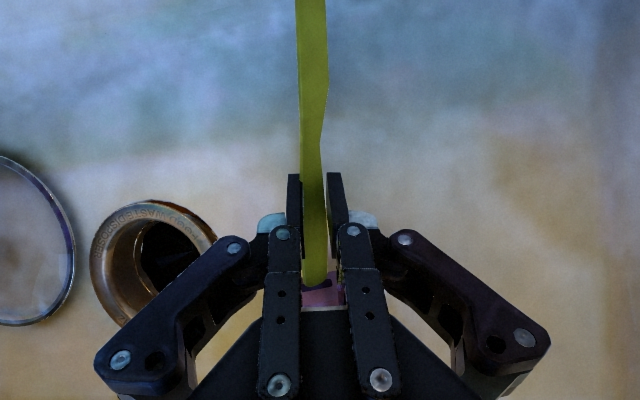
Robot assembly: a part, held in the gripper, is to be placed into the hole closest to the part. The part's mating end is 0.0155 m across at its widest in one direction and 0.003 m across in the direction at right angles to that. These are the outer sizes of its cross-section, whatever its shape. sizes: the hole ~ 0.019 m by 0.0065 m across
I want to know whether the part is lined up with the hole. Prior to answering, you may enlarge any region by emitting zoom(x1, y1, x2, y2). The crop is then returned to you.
zoom(250, 210, 370, 330)
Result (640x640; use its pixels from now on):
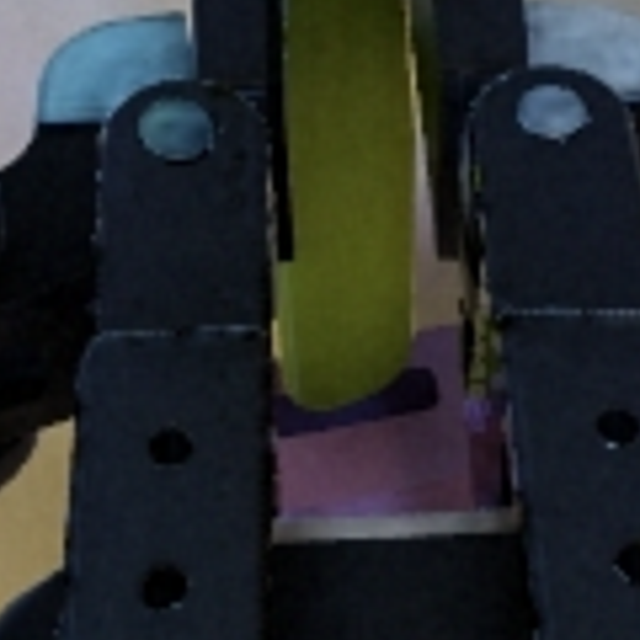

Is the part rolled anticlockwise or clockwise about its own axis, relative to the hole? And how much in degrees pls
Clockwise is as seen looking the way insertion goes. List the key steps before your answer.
Across its leading end, its midline runs from (299, 415) to (397, 379)
Matched to the hole, that would run from (294, 403) to (403, 390)
So it's rolled about 20° anticlockwise
Answer: anticlockwise, 20 degrees

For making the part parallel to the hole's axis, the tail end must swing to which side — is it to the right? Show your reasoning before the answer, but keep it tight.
Leading end at (349, 397)
30 mm back along its center line: (341, 147)
If it were straight, that would be at (313, 162)
The difference has a component of 30.2 px to the right
At about 10.5 px/mm, that's 30.2 / 10.5 = 2.9 mm
Its tail end leans asin(2.9 / 30) = 6° that way, so its leading end points to the left
Answer: no

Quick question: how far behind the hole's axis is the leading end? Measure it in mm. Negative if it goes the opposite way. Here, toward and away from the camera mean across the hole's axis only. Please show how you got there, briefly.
Leading end at (349, 397), hole at (347, 403)
Gap along the axis ≈ 0.9 mm
Pushed straight in, it lands at (350, 403)
Its miss has a component of 0.9 px toward the viewer
Scale that way ≈ 6.84 px/mm
Offset = 0.9 / 6.84 = 0.1 mm
Answer: -0.1

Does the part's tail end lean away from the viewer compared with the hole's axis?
yes
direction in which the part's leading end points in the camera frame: [0.02, 0.90, 0.43]
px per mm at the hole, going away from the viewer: 6.8
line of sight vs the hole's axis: 47 degrees
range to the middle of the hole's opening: 20.1 cm
